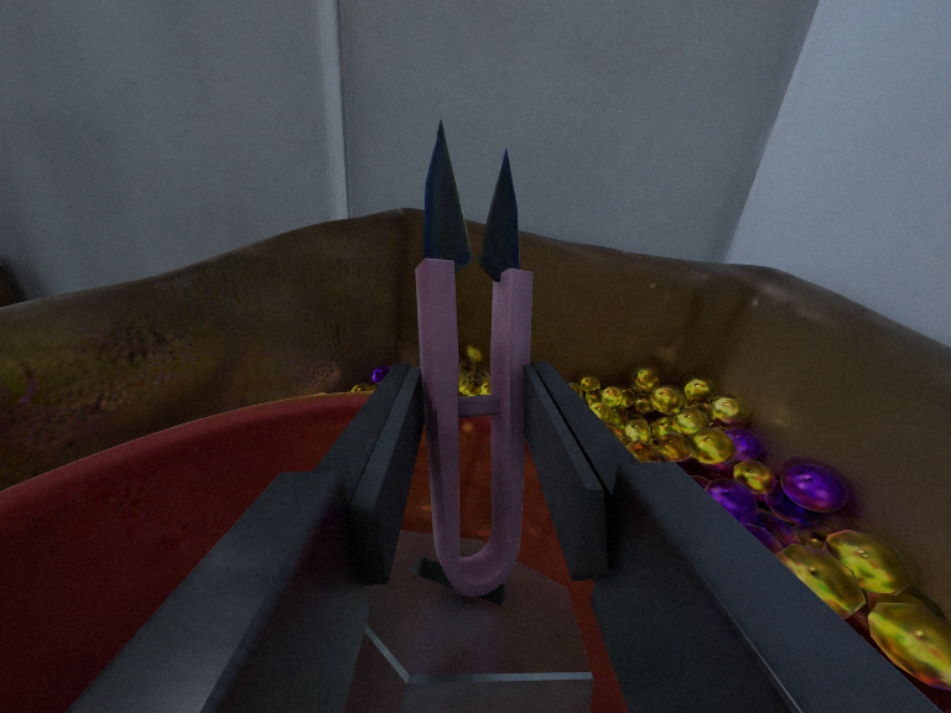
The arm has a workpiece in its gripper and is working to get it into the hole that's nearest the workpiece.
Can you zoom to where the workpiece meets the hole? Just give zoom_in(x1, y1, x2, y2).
zoom_in(260, 200, 740, 680)
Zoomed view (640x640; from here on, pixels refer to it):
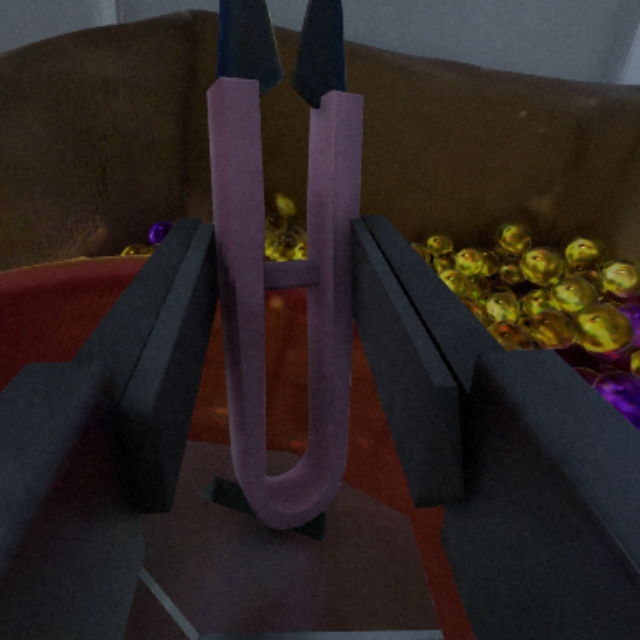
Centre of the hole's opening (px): (264,505)
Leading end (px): (289,508)
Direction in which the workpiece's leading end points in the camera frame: [0.01, 1.00, 0.01]
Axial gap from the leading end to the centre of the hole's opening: 1.8 mm
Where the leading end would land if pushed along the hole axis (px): (287,519)
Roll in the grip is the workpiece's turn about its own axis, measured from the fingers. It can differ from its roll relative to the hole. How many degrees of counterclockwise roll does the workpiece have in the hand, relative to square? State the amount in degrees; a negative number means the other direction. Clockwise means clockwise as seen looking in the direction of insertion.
22
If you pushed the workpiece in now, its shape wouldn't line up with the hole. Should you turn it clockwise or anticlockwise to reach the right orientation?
Turn it clockwise.
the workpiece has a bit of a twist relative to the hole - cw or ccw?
ccw
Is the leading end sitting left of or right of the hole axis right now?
Right
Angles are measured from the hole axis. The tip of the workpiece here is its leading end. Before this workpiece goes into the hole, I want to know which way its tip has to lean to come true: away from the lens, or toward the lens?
Toward the lens
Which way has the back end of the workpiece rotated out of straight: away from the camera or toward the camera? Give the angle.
Toward the camera, 16°
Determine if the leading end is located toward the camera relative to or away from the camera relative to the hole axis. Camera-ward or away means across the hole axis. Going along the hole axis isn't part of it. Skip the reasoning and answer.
Toward
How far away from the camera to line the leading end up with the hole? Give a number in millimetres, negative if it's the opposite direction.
2.7
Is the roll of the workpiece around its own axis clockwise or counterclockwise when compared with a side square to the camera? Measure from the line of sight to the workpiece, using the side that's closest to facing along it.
Counterclockwise
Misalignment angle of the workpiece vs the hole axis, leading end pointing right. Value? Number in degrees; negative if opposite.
12
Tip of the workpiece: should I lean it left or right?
Left.
